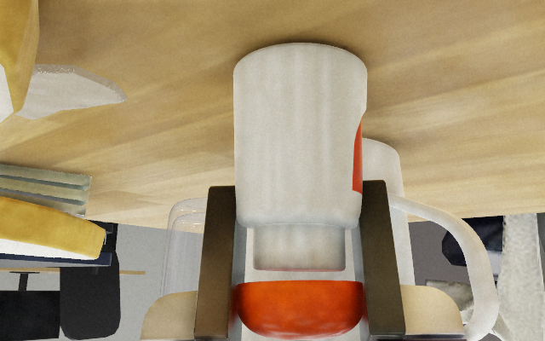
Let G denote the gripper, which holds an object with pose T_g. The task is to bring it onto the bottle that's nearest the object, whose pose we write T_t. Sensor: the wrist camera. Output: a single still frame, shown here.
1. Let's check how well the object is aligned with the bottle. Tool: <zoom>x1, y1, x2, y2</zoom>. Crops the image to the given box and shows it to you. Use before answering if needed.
<zoom>200, 141, 400, 341</zoom>
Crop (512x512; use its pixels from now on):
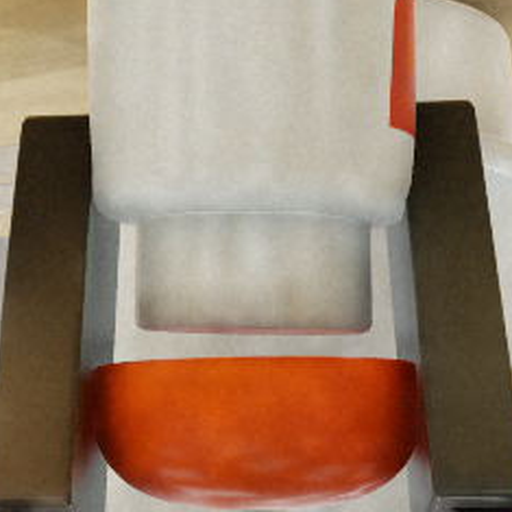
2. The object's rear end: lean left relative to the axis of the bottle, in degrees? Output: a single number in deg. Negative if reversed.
-1.7
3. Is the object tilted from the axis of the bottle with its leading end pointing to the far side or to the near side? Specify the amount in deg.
Far side, 3.1°
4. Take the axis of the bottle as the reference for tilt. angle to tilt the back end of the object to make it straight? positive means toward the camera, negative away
-3.1°
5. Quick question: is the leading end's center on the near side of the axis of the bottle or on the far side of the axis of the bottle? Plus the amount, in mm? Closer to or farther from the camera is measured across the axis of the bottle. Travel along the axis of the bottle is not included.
Hard to tell from this view: somewhere between 25.0 mm to the near side and 2.0 mm to the far side. I'd look again from closer, or from another side.
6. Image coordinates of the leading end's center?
(254, 366)
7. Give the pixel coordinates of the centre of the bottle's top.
(252, 331)
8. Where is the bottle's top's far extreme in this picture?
(252, 335)
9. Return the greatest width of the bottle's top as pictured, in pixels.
238 px
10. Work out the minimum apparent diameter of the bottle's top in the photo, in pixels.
7 px
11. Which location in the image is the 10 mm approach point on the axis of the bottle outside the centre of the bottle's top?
(252, 444)
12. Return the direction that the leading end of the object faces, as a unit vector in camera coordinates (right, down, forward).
[-0.01, -0.96, 0.29]
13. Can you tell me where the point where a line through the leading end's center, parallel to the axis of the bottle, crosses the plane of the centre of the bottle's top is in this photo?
(254, 331)
